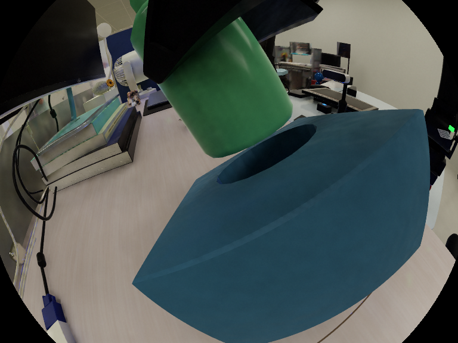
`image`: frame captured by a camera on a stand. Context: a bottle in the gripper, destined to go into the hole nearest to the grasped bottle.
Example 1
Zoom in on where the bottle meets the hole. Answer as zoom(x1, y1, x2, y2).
zoom(150, 40, 350, 240)
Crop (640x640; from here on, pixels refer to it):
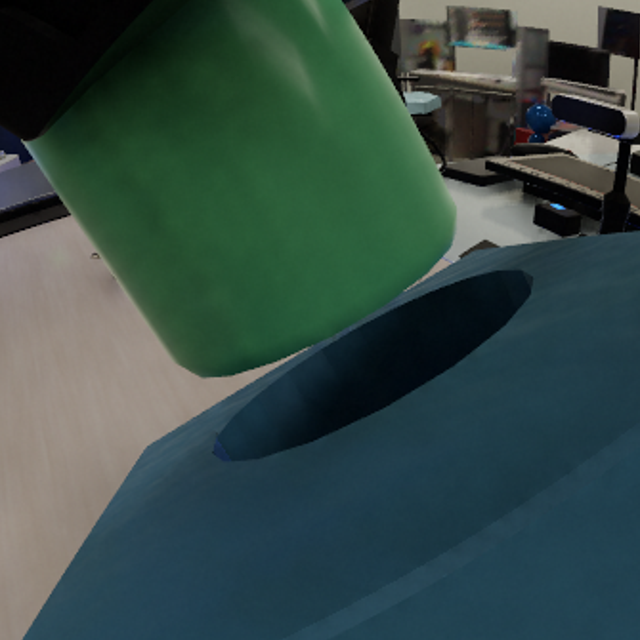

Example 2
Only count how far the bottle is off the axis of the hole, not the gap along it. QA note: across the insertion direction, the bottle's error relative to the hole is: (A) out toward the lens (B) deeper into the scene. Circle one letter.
B

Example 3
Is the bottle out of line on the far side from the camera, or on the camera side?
On the far side from the camera, 2.8 mm.

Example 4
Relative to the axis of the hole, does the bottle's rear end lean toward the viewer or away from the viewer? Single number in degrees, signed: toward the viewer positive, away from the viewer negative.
11

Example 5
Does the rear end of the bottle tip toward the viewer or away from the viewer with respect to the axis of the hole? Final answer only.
toward

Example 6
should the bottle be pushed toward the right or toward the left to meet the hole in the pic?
toward the right

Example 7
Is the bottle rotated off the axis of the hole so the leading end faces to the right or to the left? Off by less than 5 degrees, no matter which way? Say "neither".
neither
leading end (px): (316, 287)
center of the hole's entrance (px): (366, 354)
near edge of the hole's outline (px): (395, 401)
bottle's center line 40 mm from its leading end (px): (173, 57)
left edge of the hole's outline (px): (214, 440)
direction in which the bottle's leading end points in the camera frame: [0.51, 0.77, 0.39]
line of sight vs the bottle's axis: 76 degrees
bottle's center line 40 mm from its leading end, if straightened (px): (176, 74)
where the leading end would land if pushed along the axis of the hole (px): (356, 355)
